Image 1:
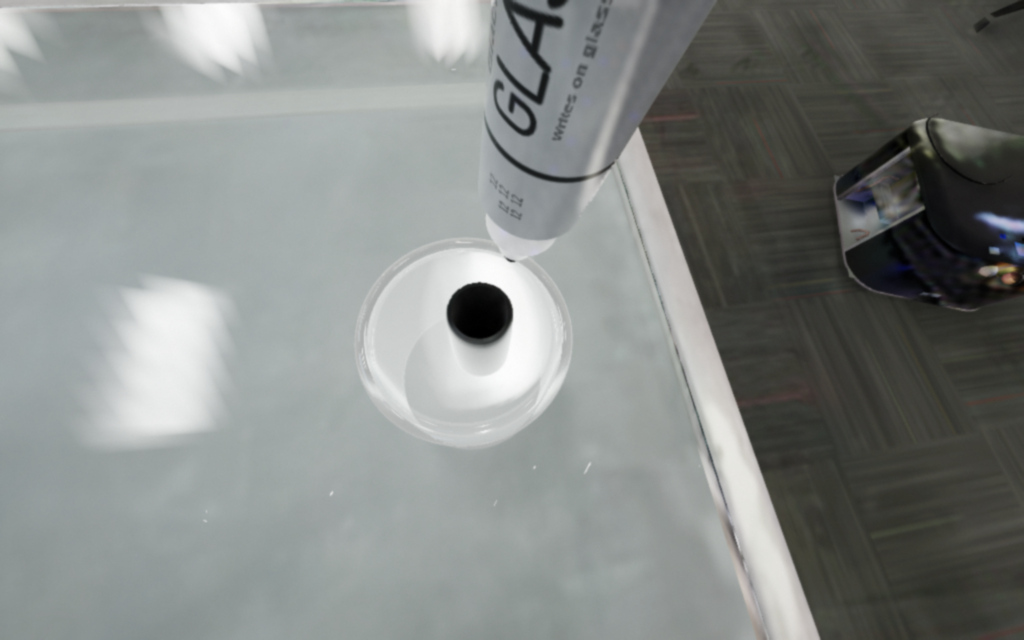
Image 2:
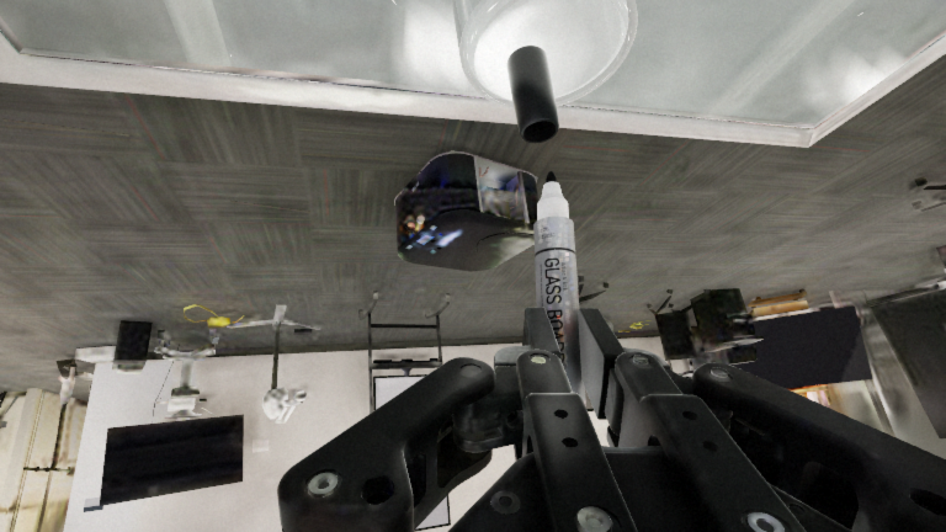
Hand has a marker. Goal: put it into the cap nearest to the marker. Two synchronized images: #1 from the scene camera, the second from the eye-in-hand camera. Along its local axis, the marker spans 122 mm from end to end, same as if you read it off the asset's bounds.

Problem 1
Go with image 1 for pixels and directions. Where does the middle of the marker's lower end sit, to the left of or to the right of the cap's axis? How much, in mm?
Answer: right, 6.2 mm

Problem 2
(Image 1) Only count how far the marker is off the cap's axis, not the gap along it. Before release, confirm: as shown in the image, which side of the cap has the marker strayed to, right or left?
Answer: Right

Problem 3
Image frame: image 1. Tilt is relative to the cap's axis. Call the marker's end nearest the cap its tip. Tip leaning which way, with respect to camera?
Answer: Away from the camera.

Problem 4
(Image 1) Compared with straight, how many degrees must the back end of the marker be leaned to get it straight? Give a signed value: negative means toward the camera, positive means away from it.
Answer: +5°

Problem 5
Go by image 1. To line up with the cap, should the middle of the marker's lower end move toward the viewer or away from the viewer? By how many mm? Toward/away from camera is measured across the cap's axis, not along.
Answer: toward, 6.9 mm

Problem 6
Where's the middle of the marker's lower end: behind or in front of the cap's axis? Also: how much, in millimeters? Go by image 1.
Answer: behind, 6.9 mm

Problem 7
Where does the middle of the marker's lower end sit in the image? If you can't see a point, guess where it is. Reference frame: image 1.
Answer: (510, 258)

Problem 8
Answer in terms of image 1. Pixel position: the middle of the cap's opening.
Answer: (479, 311)

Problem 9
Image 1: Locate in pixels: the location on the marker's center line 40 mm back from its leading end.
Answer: (564, 95)

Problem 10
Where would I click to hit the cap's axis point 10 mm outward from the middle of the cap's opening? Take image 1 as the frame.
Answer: (479, 294)

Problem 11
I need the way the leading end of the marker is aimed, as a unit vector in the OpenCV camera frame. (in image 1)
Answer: [-0.14, 0.24, 0.96]

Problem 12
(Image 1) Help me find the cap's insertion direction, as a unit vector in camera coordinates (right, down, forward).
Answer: [-0.07, 0.33, 0.94]

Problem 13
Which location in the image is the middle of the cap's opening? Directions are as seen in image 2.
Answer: (539, 131)

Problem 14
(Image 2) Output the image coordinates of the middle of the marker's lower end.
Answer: (550, 171)

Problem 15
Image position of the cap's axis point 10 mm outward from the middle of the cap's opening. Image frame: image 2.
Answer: (543, 152)

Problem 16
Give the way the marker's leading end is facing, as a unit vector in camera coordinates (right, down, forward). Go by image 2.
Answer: [0.01, -0.94, 0.34]

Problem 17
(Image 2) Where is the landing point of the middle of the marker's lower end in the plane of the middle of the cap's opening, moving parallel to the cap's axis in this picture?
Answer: (545, 143)

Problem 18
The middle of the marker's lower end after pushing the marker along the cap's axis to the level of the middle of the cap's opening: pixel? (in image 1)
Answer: (506, 287)
